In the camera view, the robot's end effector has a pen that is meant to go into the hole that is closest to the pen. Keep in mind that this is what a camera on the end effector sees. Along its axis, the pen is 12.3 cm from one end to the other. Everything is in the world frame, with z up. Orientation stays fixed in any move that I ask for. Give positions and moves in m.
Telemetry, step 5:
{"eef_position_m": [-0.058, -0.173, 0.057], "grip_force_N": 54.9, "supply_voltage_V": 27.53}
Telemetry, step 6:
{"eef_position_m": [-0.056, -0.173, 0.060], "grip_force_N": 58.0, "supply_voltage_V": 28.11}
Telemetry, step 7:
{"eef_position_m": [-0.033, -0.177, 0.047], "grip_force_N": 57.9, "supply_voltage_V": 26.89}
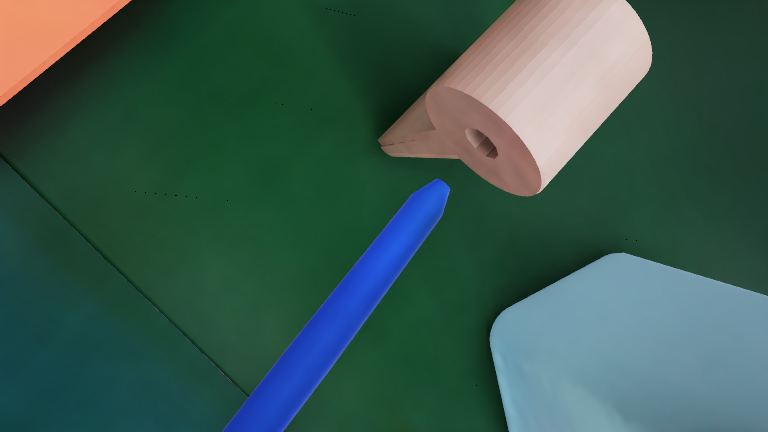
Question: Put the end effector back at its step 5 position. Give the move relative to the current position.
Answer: [-0.025, 0.004, 0.010]
